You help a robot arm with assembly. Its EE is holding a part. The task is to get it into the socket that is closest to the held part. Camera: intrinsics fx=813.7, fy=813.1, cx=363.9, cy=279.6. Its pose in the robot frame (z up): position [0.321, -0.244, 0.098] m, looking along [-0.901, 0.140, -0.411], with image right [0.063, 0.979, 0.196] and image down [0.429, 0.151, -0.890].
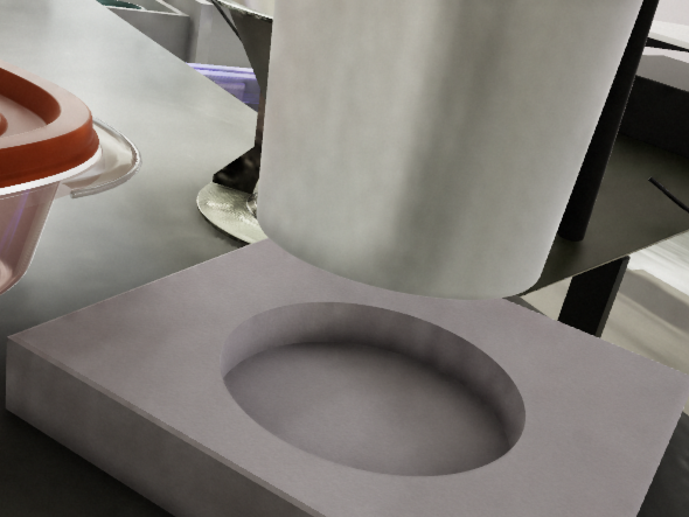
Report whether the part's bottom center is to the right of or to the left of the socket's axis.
Left
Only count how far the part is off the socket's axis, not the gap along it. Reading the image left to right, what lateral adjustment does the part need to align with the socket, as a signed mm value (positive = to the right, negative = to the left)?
+1.9 mm
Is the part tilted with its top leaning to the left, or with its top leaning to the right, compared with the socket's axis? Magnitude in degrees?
Left, 1 deg
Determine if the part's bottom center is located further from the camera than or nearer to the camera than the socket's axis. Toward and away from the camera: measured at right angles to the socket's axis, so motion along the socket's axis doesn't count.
Further
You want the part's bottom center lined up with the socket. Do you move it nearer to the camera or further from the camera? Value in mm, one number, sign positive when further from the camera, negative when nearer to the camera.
-8.6
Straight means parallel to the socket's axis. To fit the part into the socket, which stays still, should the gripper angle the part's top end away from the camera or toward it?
Angle the top end 4 degrees toward the camera.
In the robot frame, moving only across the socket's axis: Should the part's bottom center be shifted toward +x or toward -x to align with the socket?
+x
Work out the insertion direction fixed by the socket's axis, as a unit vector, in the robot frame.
[0.00, 0.00, -1.00]
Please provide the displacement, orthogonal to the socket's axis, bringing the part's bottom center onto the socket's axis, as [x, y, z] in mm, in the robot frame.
[8.8, 0.3, 0.0]
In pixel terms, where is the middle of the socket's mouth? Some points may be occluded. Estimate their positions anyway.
(374, 375)
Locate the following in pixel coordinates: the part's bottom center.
(397, 243)
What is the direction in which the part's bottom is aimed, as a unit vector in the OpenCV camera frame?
[-0.20, 0.92, 0.35]
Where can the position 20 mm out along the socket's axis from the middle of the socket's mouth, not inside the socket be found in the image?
(392, 302)
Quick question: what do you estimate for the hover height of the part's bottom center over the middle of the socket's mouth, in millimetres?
31.3 mm
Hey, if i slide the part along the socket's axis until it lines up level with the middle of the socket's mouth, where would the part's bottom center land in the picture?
(371, 356)
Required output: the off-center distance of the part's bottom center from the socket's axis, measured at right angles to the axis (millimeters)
8.8 mm
